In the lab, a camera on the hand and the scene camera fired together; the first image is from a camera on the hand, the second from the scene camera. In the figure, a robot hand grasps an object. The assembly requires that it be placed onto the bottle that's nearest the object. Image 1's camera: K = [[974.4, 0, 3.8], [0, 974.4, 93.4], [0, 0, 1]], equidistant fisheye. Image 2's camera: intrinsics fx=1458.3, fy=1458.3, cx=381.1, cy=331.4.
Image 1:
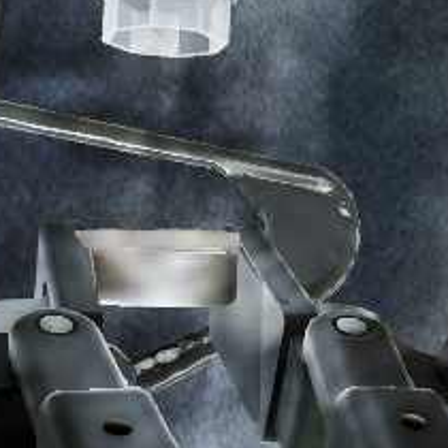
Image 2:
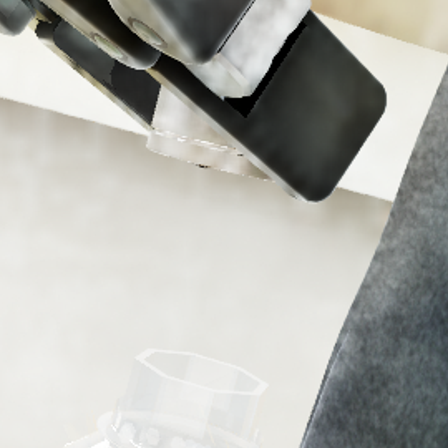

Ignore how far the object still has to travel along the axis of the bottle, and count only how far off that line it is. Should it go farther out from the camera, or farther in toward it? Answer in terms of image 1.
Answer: Farther out from the camera, 4 mm.

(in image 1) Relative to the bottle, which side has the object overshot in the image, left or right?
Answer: Right

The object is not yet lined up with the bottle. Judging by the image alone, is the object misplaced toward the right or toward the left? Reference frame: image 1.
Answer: Toward the right

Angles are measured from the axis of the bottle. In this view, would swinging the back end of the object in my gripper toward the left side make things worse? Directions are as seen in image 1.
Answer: No
